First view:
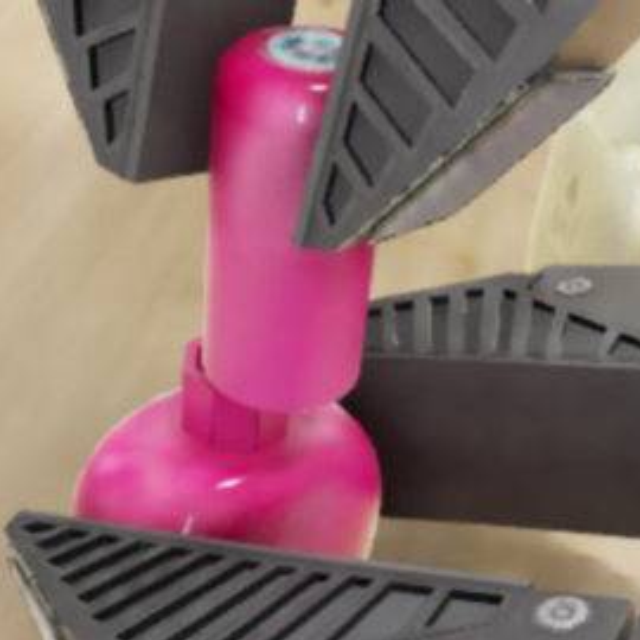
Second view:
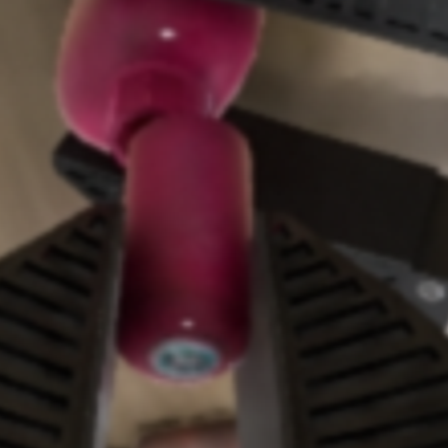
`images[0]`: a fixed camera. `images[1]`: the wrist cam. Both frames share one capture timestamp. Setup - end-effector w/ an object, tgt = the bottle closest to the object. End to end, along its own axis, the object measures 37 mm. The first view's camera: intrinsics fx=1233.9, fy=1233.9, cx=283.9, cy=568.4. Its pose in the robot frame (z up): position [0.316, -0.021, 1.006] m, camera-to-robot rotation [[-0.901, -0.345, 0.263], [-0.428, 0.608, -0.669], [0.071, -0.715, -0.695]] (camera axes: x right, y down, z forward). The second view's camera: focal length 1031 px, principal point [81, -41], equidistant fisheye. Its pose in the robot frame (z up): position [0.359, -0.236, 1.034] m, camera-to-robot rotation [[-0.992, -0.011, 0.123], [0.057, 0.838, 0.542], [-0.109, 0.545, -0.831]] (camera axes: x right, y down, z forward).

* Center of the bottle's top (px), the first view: [239, 359]
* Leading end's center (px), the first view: [280, 367]
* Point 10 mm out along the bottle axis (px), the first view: [243, 285]
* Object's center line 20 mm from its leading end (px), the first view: [293, 208]
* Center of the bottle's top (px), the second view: [150, 141]
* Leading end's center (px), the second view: [188, 154]
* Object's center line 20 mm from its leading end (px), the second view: [185, 258]
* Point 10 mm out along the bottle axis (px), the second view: [146, 189]
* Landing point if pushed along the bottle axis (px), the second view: [189, 146]
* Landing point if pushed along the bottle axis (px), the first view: [279, 379]

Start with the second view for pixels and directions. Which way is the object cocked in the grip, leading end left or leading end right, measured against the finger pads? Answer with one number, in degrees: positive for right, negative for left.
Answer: 0

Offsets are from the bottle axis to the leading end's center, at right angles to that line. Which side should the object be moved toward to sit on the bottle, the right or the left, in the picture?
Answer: left

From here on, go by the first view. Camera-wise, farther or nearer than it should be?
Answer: Nearer

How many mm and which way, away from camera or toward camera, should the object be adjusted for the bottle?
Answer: 3.2 mm away from the camera.
